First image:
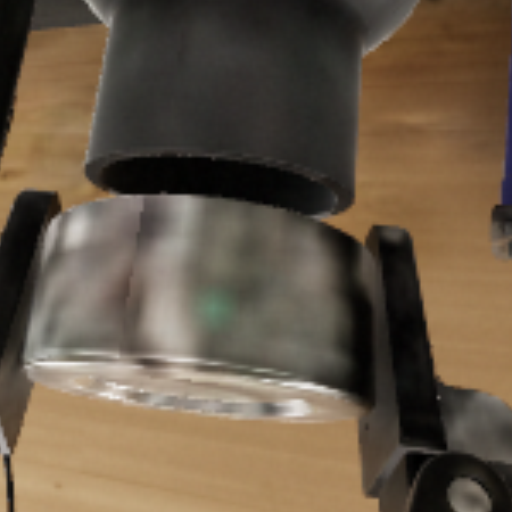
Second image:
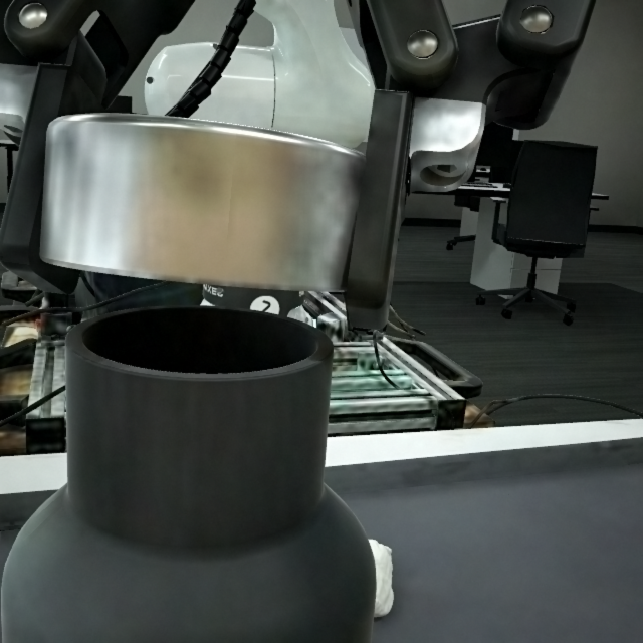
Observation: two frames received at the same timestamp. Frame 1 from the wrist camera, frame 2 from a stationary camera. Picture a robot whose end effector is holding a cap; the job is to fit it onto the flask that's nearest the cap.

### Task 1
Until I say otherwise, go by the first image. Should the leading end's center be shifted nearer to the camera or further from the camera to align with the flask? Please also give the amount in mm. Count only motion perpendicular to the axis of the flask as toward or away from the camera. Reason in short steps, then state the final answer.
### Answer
The first image: leading end at (209, 255), flask at (217, 192)
The second image: leading end at (205, 274), flask at (203, 335)
Let g be the gap along the axis, d the offset away from the first image's camera, and s the offset to the right in the first image
s ≈ -0.1 mm
In the first image it looks 11.0 mm out along the axis: 0.97 g + 0.24 d = 11.0
In the second image it looks 11.1 mm out along the axis: 0.96 g - 0.26 d - 0.07 s = 11.1
Solving: g = 11.4 mm, d = -0.4 mm
=> further, 0.4 mm
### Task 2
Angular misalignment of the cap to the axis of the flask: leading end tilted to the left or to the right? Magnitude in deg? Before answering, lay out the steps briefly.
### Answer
Leading end at (209, 255)
20 mm back along its center line: (197, 375)
If it were straight, that would be at (195, 376)
The difference has a component of 1.2 px to the right
At about 6.15 px/mm, that's 1.2 / 6.15 = 0.2 mm
Its back end leans asin(0.2 / 20) = 1° that way, so its leading end points to the left
=> left, 1°
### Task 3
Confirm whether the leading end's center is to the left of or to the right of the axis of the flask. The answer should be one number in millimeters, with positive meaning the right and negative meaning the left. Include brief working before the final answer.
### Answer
Leading end at (209, 255), flask at (217, 192)
Gap along the axis ≈ 11.4 mm
Pushed straight on, it lands at (216, 192)
Its miss has a component of 0.5 px to the left
Scale that way ≈ 5.59 px/mm
Offset = 0.5 / 5.59 = 0.1 mm
=> -0.1
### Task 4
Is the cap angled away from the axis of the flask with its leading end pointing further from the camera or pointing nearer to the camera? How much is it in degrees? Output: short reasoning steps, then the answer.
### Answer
If it were straight, the cap would be seen about 81° from end-on
It's seen about 73° from end-on
Its back end leans 81 - 73 = 8° nearer to the camera, so its leading end points further from the camera
=> further, 8°
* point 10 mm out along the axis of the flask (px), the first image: (210, 247)
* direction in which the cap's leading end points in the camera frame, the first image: [0.10, -0.89, 0.45]
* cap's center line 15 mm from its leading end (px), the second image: (212, 190)
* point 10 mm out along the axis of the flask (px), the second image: (205, 282)
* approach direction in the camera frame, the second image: [-0.07, 0.97, 0.25]
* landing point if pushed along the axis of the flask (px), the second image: (203, 335)
